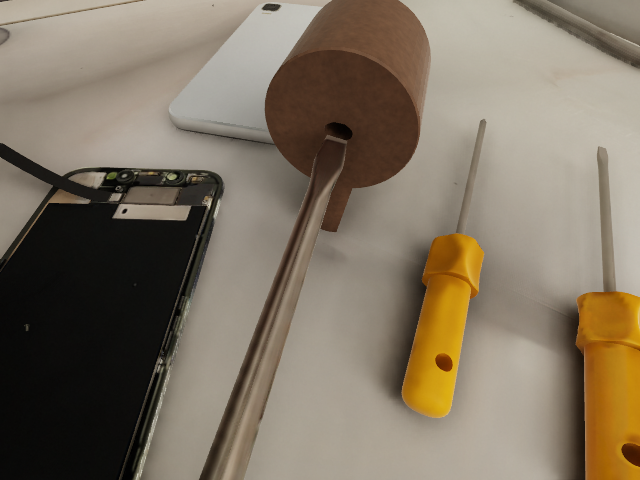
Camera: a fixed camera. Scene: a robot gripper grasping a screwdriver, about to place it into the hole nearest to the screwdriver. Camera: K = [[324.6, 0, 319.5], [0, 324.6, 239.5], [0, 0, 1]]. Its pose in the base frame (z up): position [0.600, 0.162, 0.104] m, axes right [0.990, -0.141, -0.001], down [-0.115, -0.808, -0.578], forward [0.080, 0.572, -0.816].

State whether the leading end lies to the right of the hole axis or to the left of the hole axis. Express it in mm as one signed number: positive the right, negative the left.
0.4

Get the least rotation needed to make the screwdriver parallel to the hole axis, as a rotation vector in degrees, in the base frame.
[3, -1, -3]

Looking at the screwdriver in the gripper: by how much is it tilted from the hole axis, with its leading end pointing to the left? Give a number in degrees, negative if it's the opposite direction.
2

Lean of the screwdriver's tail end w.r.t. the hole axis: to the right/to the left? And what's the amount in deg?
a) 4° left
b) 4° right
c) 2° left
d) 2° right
d

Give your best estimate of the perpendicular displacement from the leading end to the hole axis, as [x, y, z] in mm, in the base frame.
[-0.5, 0.2, -0.4]

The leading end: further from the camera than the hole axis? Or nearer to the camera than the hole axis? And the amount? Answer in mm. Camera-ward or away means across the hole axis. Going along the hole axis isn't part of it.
Nearer, 0.5 mm

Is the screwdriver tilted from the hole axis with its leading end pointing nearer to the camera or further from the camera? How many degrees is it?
Further, 4°

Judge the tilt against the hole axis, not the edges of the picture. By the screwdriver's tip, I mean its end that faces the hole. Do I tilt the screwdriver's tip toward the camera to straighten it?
Yes.

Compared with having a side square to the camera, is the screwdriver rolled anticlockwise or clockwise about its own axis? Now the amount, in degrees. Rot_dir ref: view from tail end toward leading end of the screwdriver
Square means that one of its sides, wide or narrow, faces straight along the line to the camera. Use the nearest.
Anticlockwise, 3°

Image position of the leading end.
(337, 138)

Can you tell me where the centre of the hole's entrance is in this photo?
(338, 131)

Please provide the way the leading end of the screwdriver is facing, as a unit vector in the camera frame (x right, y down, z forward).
[0.22, -0.76, 0.61]

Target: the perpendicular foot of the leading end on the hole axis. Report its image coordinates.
(335, 139)
